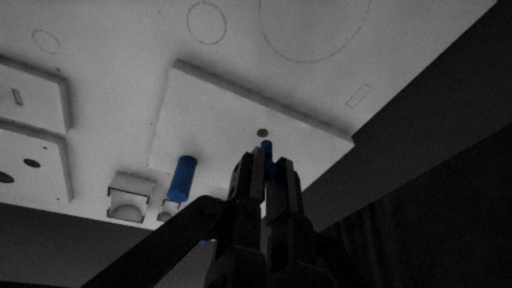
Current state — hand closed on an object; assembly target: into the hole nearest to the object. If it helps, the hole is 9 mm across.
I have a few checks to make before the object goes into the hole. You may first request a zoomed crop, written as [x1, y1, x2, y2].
[200, 70, 300, 170]
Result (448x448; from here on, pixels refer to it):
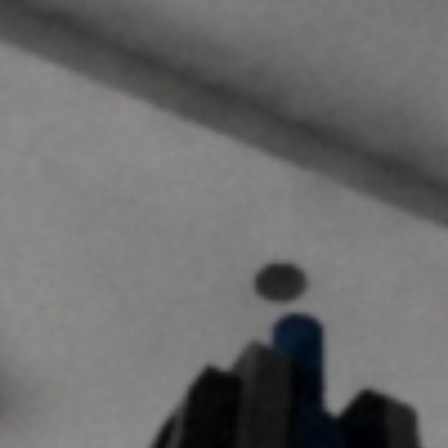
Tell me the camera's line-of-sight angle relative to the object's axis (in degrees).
44.4 degrees
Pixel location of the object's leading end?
(297, 330)
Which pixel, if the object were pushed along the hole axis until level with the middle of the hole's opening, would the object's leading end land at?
(293, 255)
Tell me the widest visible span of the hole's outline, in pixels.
52 px
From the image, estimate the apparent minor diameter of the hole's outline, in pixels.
39 px
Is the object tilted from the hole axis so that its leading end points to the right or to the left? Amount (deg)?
Unclear from this view: probably between 7.0 degrees left and 25.0 degrees right. A closer look or another angle would help.
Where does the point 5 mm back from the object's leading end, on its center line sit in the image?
(297, 353)
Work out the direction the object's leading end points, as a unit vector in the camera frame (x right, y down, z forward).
[0.04, -0.70, 0.71]
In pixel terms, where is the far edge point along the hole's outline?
(282, 302)
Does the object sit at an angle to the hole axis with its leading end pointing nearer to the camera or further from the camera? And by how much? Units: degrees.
Hard to tell from this view: probably between 10.0 degrees nearer and 24.0 degrees further. I'd look again from closer, or from another side.
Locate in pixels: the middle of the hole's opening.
(281, 283)
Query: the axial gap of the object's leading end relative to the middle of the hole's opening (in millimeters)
18 mm
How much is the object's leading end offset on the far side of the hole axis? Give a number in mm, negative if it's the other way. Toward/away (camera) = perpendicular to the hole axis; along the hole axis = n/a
-6
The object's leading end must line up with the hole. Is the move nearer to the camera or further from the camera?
Further
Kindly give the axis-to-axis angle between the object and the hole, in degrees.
2.9 degrees
